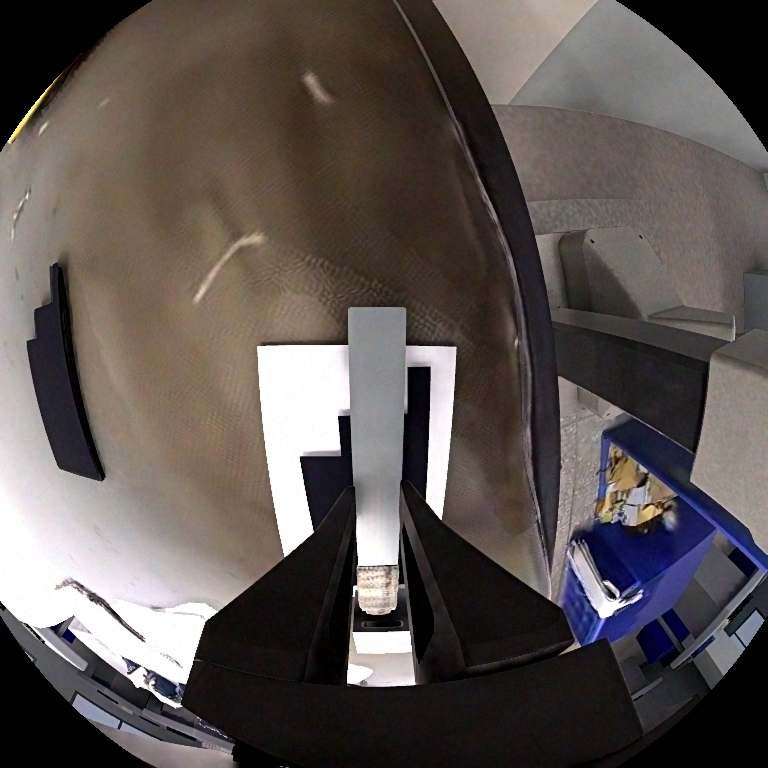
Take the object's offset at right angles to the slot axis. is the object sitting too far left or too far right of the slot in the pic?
too far left

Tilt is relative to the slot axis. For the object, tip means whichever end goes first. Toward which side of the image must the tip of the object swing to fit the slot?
Right

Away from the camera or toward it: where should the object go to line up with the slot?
Away from it

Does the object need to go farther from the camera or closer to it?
Farther from the camera, by 1.7 mm.
